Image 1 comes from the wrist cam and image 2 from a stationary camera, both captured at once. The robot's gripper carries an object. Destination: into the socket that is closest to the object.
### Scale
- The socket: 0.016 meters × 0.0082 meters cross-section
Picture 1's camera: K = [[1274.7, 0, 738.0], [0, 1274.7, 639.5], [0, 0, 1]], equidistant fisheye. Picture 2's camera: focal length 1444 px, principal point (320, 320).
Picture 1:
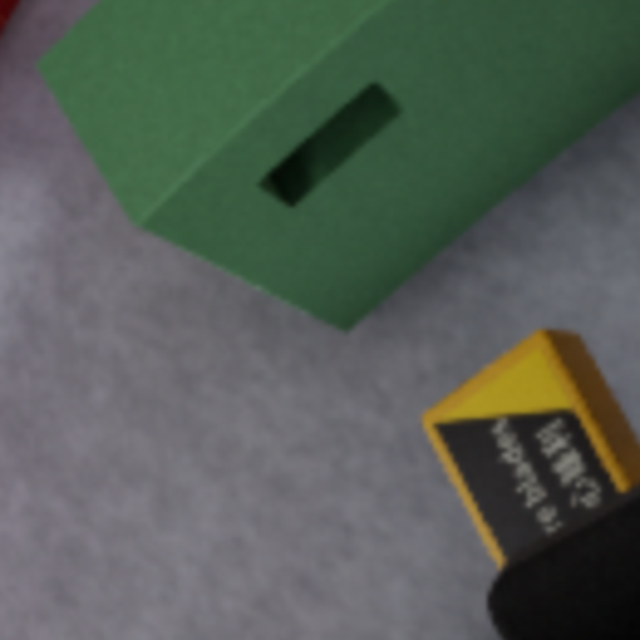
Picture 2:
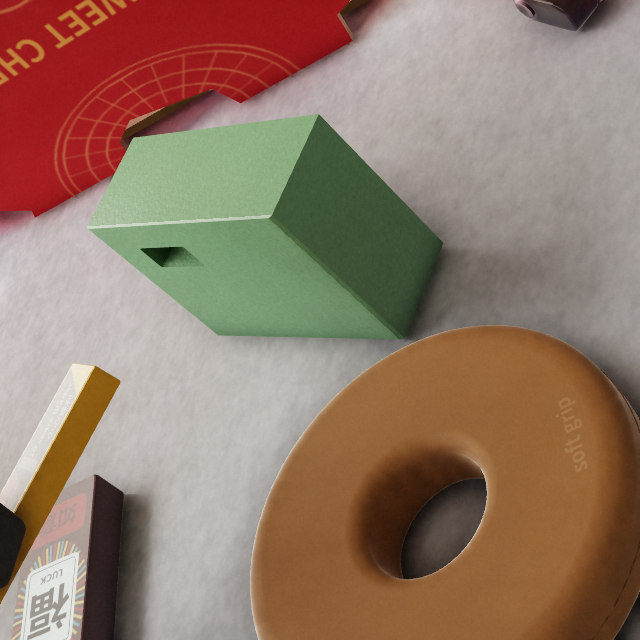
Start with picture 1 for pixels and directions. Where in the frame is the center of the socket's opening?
(331, 145)

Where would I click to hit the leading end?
(497, 372)

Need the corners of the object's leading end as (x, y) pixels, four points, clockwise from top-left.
(416, 416), (542, 324), (578, 328), (457, 416)

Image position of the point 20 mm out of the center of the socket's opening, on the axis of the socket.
(432, 280)

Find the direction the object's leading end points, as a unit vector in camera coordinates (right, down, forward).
[-0.48, -0.87, 0.01]

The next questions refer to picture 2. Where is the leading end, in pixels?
(97, 371)

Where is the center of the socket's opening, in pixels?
(171, 257)

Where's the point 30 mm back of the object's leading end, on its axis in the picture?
(31, 491)

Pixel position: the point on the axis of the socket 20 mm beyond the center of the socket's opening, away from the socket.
(136, 330)

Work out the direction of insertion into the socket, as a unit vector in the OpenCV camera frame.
[0.37, -0.85, 0.37]

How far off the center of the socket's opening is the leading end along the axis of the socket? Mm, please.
34 mm

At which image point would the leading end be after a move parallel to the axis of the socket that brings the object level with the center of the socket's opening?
(159, 245)

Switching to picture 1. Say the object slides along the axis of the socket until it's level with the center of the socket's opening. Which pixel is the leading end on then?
(313, 127)

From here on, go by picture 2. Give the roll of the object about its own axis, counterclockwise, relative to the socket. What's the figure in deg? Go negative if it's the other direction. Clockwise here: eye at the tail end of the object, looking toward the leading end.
14

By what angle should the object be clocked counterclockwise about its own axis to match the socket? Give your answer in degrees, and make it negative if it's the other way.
-14

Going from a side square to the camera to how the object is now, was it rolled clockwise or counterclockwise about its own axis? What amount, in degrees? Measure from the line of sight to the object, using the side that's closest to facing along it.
Clockwise, 19°

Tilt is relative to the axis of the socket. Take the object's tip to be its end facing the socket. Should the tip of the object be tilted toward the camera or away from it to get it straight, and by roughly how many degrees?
Away from the camera, 9°

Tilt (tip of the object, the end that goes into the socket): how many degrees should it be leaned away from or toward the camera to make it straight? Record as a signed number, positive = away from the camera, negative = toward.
9°

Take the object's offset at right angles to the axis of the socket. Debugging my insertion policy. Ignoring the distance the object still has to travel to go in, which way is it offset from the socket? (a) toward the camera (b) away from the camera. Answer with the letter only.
a

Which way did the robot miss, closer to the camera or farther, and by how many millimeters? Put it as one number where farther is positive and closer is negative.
-3 mm

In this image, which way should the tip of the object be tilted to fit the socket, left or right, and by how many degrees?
Left, 2 degrees

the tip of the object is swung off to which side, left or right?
right
